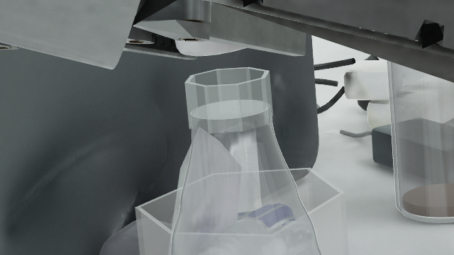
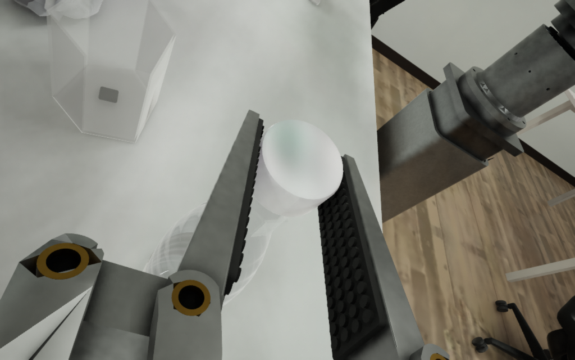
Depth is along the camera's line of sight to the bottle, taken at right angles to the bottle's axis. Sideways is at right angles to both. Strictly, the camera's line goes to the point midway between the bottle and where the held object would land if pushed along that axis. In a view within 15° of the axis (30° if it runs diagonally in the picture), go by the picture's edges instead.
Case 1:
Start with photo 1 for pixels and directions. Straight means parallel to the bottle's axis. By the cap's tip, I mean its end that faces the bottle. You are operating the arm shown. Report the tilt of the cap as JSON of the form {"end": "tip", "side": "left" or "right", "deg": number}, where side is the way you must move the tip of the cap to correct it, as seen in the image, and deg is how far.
{"end": "tip", "side": "left", "deg": 7.3}
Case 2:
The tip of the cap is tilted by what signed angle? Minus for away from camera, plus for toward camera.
-2.7°
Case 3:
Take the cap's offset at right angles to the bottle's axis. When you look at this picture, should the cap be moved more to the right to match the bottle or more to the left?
left
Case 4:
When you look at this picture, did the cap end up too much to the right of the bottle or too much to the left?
right
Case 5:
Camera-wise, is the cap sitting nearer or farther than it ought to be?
farther
